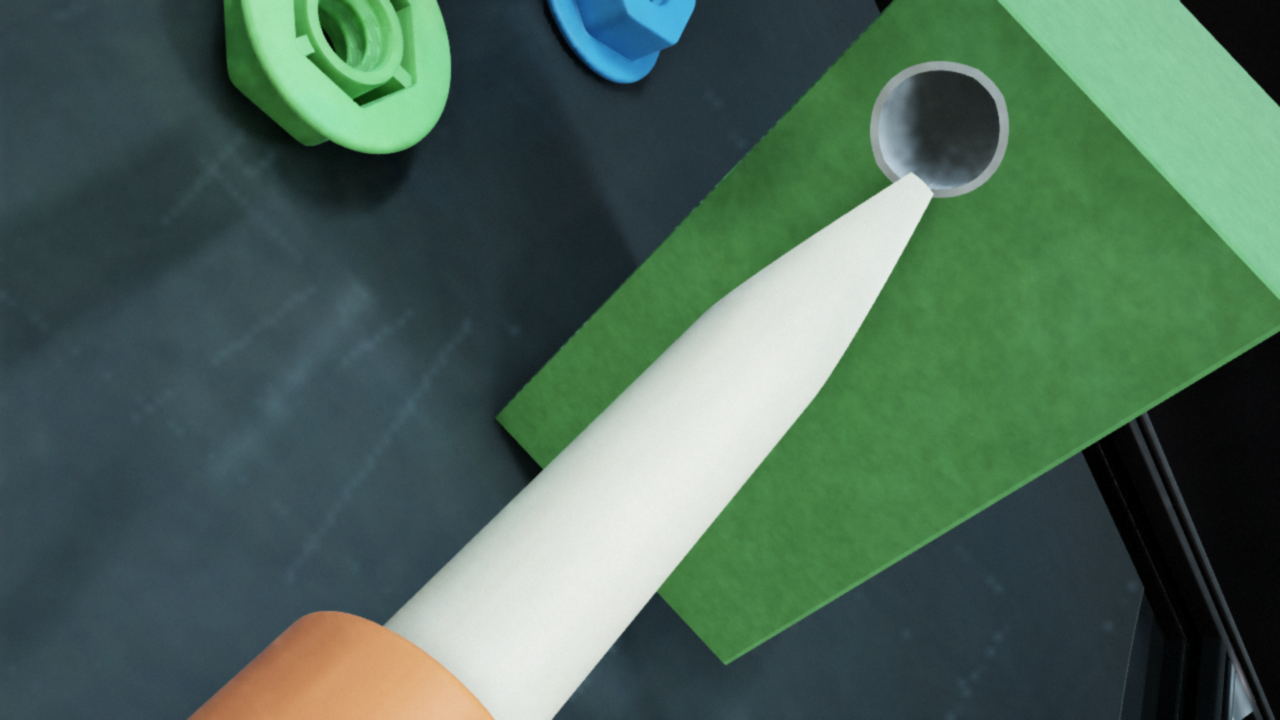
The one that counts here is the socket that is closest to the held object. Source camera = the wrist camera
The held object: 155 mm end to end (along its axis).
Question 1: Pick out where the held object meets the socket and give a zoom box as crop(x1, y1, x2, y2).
crop(570, 10, 1160, 600)
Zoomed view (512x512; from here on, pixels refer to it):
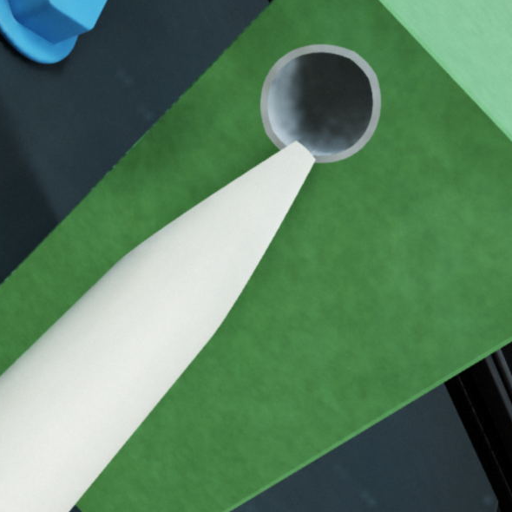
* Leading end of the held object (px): (273, 180)
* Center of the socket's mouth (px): (318, 105)
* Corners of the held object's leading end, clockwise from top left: (231, 201), (297, 137), (319, 158), (251, 220)
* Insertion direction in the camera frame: [0.48, -0.44, 0.76]
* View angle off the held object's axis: 34.2°
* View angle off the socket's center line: 23.9°
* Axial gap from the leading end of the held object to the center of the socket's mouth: 13.3 mm
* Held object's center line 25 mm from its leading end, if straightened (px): (192, 266)
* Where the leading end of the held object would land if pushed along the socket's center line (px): (307, 144)
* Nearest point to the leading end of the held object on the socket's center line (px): (285, 138)
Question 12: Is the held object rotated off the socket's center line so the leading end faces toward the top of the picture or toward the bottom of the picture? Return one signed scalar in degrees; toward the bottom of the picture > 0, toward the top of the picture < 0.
-5.2
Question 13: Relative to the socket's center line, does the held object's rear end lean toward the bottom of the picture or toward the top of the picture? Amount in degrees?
5.2° down
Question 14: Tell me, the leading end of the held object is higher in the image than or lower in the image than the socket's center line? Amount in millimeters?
5.5 mm lower
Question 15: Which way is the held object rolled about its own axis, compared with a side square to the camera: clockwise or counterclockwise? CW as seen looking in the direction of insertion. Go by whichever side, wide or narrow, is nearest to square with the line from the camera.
Clockwise
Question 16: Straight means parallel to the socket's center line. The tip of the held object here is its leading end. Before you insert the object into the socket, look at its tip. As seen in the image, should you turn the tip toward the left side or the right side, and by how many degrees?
The left side, 2.9 degrees
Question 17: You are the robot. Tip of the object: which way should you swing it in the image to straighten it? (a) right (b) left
b
